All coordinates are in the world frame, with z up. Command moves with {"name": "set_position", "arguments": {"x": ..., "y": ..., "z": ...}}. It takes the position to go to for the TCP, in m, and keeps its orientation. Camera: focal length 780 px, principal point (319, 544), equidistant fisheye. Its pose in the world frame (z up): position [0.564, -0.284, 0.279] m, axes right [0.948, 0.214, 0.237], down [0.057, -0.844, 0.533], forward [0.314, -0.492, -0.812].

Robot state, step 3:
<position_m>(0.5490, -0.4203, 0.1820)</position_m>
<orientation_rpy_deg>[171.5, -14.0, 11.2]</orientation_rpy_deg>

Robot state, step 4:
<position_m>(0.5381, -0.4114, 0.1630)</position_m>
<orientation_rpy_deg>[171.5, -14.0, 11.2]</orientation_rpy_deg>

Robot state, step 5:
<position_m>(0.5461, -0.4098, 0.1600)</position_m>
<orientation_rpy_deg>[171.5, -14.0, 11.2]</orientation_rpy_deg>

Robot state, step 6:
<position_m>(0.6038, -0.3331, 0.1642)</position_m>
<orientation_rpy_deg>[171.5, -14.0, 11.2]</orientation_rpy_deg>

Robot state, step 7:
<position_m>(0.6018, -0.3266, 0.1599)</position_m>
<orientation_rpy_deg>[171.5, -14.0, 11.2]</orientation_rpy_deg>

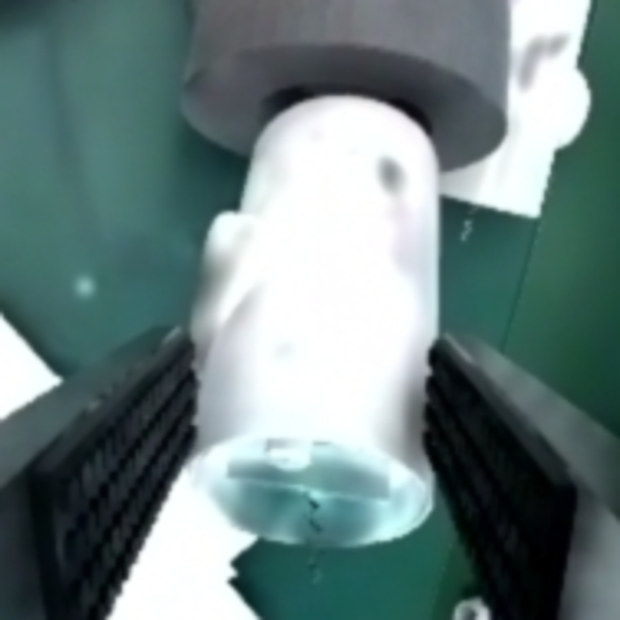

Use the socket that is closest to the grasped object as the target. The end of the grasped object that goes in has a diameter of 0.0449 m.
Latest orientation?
[171.5, -14.0, 11.2]

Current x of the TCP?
0.6018 m

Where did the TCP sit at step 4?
(0.5381, -0.4114, 0.1630)
